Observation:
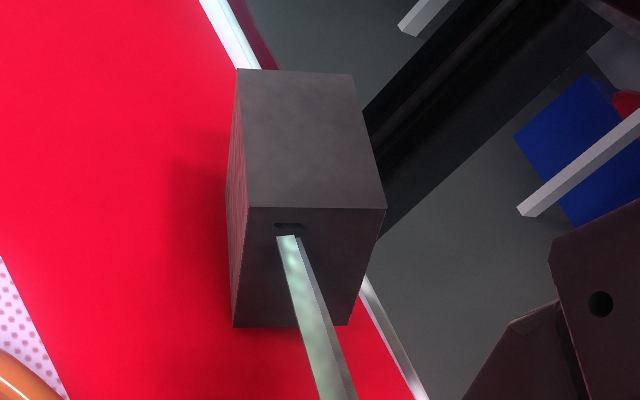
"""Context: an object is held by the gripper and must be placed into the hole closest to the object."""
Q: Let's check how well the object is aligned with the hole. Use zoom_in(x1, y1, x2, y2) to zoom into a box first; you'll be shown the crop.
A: zoom_in(210, 200, 370, 360)
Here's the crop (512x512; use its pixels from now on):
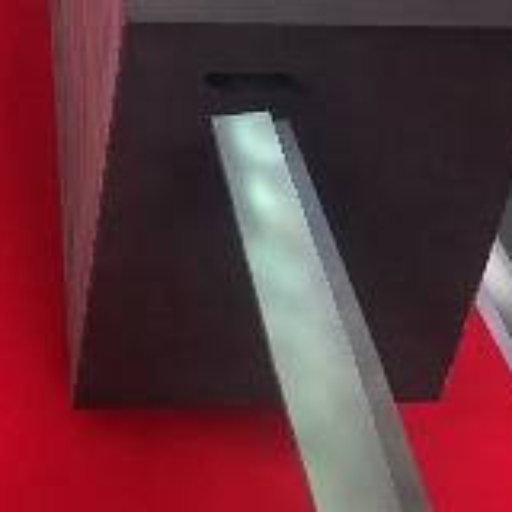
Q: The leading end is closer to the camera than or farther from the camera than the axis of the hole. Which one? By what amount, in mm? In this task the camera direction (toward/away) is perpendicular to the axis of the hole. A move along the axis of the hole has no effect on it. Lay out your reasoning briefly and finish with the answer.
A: Leading end at [248, 119], hole at [261, 85]
Gap along the axis ≈ 5.0 mm
Pushed straight in, it lands at [242, 75]
Its miss has a component of 12.4 px closer to the camera
Scale that way ≈ 7.5 px/mm
Offset = 12.4 / 7.5 = 1.7 mm
=> 1.7 mm closer
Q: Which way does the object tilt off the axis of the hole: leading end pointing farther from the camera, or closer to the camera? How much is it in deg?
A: 5° closer
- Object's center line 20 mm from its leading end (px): [310, 314]
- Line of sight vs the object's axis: 55°
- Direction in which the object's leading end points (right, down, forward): [-0.28, -0.75, 0.60]
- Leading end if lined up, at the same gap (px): [267, 129]
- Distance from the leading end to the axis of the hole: 2.2 mm
